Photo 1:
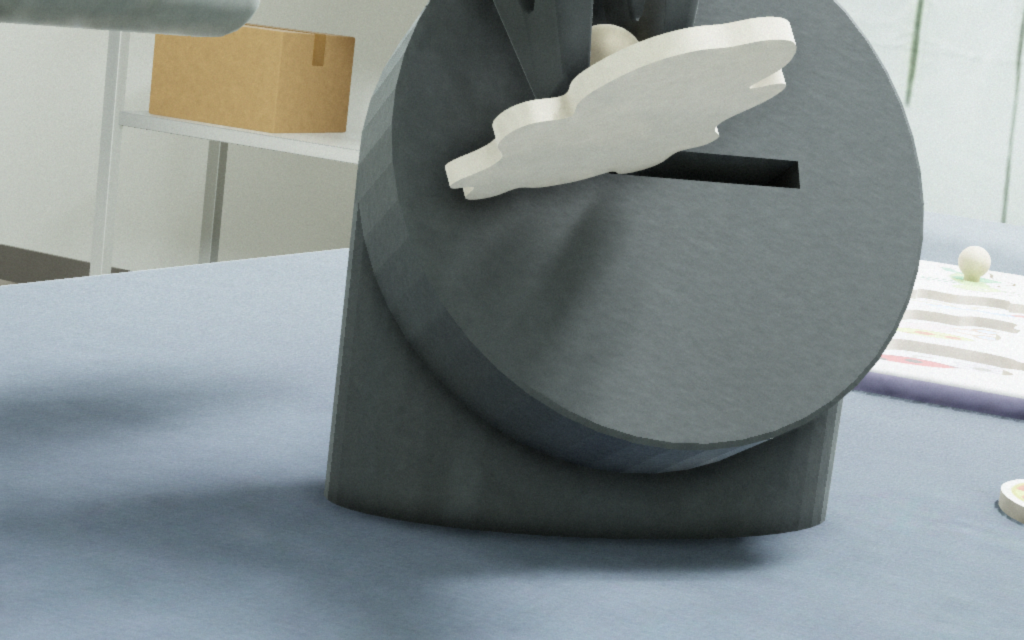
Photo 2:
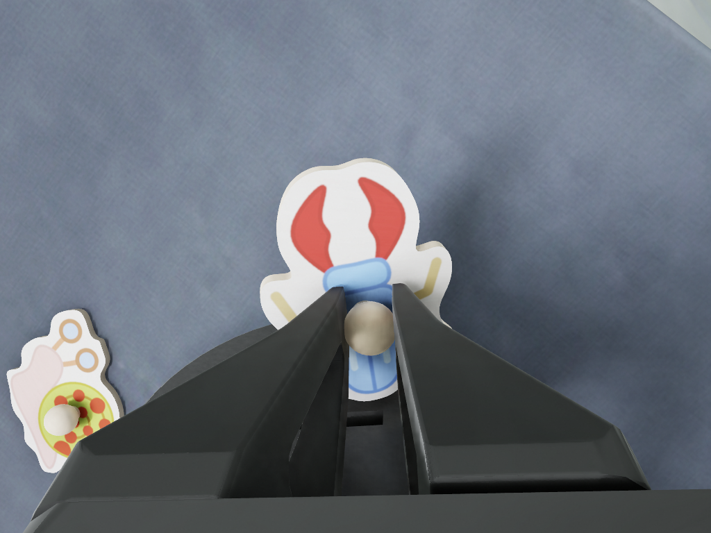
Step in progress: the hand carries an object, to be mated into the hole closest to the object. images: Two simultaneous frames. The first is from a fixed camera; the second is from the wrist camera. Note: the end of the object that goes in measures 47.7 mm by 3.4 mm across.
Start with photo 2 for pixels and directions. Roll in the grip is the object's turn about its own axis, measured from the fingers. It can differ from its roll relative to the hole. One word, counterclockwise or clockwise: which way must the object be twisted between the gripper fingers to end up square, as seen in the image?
clockwise

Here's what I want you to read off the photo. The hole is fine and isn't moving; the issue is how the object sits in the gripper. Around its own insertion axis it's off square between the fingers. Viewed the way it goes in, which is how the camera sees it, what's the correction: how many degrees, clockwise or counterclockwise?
13 degrees clockwise

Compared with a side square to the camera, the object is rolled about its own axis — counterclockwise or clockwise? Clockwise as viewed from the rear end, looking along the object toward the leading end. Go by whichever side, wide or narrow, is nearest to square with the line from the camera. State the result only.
Counterclockwise

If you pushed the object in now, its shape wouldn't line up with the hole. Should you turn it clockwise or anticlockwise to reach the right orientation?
Turn it clockwise.

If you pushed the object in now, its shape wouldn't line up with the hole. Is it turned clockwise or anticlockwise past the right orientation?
It's turned anticlockwise past it.

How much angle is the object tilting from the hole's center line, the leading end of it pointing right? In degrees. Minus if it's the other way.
0

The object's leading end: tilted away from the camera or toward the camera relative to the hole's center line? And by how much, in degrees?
Toward, 2°

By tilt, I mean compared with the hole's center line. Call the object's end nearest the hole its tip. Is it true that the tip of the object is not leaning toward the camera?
No
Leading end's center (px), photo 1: x=555, y=176
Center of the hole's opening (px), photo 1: x=672, y=164
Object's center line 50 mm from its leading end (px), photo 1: x=678, y=75
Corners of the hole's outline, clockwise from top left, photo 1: x=537, y=138, x=797, y=161, x=800, y=189, x=539, y=167
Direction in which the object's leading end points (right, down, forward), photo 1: [-0.33, 0.22, 0.92]
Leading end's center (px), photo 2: x=375, y=396
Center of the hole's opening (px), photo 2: x=293, y=422
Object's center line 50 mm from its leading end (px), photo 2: x=349, y=232
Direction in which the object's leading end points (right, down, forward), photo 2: [0.14, 0.87, 0.46]
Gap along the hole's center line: 2.8 mm
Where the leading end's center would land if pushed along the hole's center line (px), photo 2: x=377, y=404
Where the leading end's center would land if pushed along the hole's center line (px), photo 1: x=549, y=181

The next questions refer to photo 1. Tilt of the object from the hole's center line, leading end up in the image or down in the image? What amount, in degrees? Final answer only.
Up, 2°
